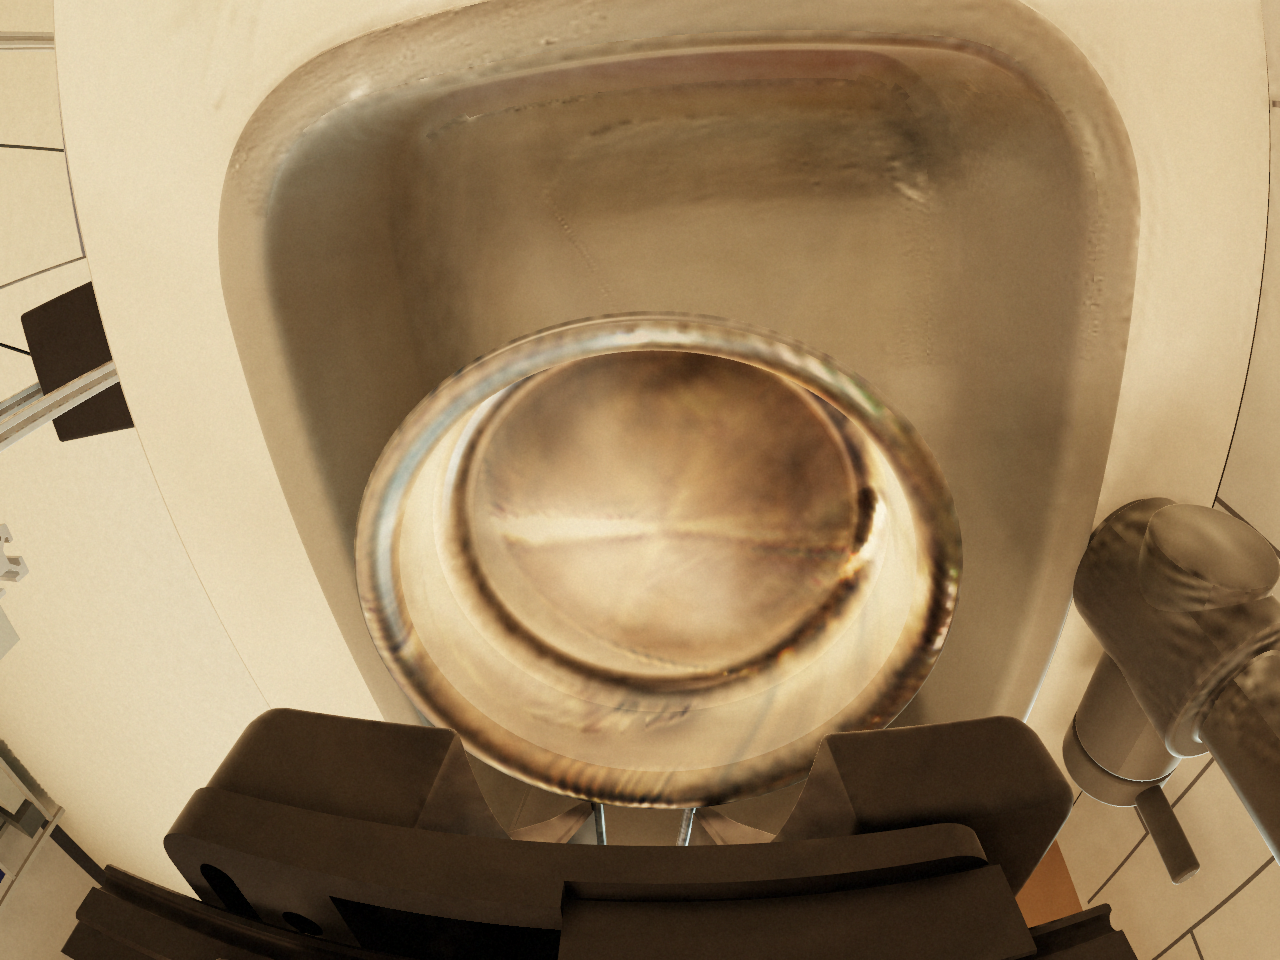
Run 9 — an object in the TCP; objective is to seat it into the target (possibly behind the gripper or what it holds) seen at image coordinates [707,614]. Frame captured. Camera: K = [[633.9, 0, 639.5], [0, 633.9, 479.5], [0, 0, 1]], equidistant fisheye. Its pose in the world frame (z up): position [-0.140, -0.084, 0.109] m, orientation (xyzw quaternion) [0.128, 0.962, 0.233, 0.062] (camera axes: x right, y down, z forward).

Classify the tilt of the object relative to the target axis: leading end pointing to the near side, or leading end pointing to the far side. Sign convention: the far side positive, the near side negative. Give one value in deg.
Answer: 1
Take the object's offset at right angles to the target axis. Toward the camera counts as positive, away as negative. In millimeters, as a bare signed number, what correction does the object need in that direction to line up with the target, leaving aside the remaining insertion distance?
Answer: -21
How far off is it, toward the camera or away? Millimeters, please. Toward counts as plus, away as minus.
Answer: +21 mm
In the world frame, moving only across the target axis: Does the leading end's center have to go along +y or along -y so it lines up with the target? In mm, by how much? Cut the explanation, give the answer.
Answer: +y, 23 mm
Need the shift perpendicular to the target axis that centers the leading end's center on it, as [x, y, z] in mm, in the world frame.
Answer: [-4.3, 23.1, 0.0]
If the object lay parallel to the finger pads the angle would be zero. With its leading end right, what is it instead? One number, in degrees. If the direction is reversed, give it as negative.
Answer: 3
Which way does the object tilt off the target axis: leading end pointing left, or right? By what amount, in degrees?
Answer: right, 1°
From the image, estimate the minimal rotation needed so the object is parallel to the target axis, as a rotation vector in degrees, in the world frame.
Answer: [-1, -1, 0]
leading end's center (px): [659, 532]
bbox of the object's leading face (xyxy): [458, 322, 867, 681]
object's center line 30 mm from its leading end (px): [650, 633]
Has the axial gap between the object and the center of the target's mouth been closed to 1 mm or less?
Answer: yes
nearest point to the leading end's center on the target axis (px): [707, 616]
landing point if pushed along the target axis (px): [659, 530]
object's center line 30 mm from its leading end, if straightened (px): [653, 634]
